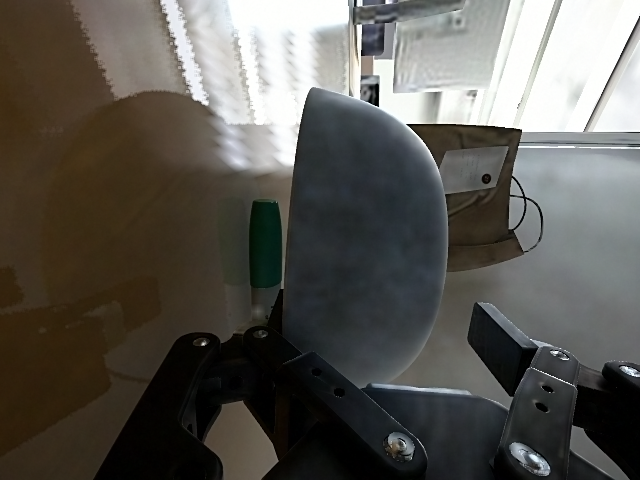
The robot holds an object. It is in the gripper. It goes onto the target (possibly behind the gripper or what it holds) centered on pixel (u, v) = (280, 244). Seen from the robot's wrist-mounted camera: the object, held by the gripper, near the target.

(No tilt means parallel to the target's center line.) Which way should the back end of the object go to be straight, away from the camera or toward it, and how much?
Toward the camera, 9 degrees.
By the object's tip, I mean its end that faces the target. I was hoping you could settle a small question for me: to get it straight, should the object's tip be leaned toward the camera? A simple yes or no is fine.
No
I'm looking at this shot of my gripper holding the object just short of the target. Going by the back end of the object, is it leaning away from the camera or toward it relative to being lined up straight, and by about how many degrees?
Away from the camera, 9°
